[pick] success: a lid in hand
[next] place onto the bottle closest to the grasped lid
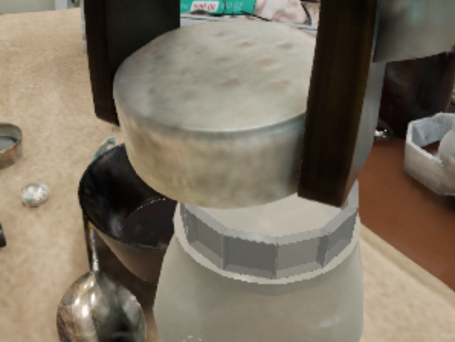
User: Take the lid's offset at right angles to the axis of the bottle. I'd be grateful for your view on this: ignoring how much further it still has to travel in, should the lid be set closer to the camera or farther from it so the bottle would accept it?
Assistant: closer
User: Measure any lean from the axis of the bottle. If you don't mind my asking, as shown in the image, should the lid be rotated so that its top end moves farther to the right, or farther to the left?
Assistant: Its top end should move 4° farther to the right.
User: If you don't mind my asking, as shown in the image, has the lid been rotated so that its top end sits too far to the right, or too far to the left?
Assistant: Its top end sits 4° too far to the left.
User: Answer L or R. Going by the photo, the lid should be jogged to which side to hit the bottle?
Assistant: R
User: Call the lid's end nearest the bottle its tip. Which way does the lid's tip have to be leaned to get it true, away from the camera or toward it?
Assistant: Toward
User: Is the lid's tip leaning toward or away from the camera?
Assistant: It's leaning away from the camera.
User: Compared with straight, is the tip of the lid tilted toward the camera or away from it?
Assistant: The tip is tilted 9° away from the camera.
